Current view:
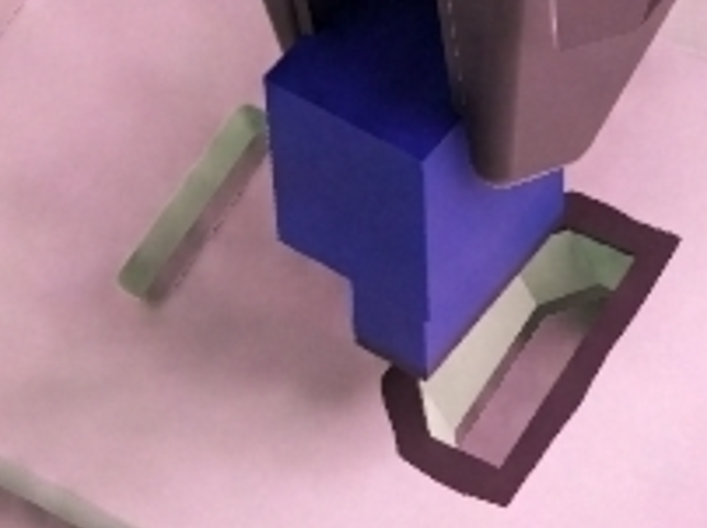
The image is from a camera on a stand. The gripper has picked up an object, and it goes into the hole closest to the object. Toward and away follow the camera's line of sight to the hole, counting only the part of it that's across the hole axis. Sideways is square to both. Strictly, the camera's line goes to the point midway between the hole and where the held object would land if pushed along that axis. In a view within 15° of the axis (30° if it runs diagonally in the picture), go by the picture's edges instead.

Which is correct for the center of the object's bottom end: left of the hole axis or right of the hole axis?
Left

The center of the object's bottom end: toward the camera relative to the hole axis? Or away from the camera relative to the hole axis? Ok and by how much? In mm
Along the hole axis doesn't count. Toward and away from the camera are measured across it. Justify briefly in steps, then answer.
Leading end at (448, 274), hole at (513, 335)
Gap along the axis ≈ 7.8 mm
Pushed straight in, it lands at (483, 329)
Its miss has a component of 21.6 px away from the camera
Scale that way ≈ 11.97 px/mm
Offset = 21.6 / 11.97 = 1.8 mm
Answer: Away, 1.8 mm

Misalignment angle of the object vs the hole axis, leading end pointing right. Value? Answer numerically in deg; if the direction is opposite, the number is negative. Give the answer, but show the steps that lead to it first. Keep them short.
Leading end at (448, 274)
20 mm back along its center line: (443, 79)
If it were straight, that would be at (351, 119)
The difference has a component of 99.0 px right
At about 15.94 px/mm, that's 99.0 / 15.94 = 6.2 mm
Its back end leans asin(6.2 / 20) = 18° that way, so its leading end points left
Answer: -18

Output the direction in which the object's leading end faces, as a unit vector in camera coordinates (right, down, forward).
[-0.01, 0.62, 0.79]

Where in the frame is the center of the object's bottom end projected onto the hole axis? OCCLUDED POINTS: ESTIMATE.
(480, 280)
